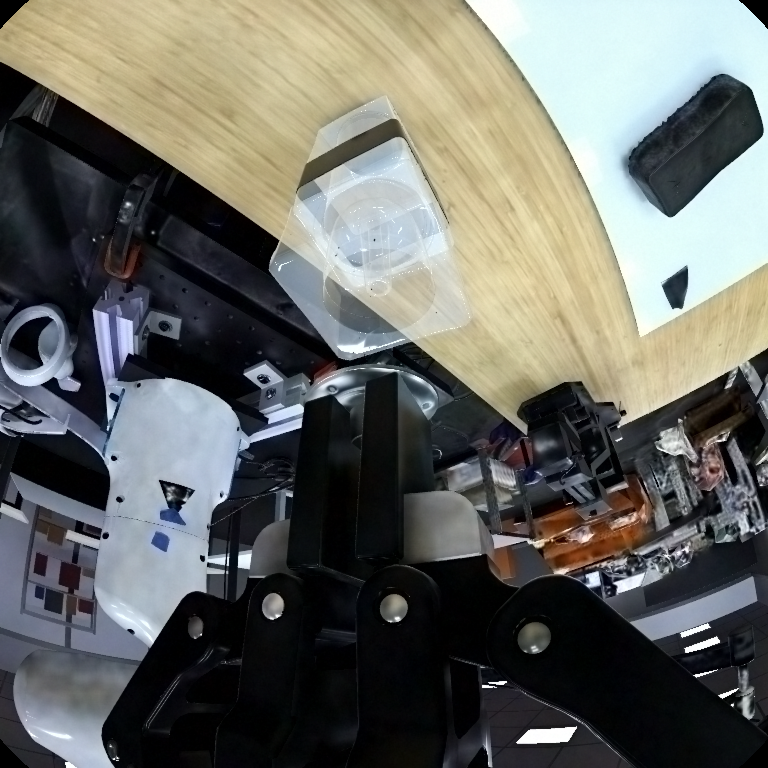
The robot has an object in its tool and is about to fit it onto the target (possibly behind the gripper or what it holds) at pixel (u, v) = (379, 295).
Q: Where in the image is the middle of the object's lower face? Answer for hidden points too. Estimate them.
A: (371, 405)

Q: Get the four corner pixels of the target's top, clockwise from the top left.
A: (262, 266), (435, 196), (476, 325), (342, 365)

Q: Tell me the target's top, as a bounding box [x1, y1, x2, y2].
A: [262, 196, 476, 365]

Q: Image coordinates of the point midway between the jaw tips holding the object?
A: (371, 415)

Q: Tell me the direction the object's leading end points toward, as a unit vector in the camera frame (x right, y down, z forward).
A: [-0.06, -0.82, 0.58]

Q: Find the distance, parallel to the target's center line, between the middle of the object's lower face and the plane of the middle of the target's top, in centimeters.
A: 3.14 cm

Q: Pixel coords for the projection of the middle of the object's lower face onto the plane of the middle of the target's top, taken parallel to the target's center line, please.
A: (367, 312)

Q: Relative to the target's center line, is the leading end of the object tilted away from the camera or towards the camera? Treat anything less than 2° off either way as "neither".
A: neither

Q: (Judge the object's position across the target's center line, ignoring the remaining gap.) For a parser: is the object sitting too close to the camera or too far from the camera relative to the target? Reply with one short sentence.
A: It is too far from the camera.

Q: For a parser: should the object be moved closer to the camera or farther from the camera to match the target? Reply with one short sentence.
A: It should be moved closer to the camera.

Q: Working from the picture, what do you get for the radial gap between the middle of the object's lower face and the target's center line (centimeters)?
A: 0.71 cm
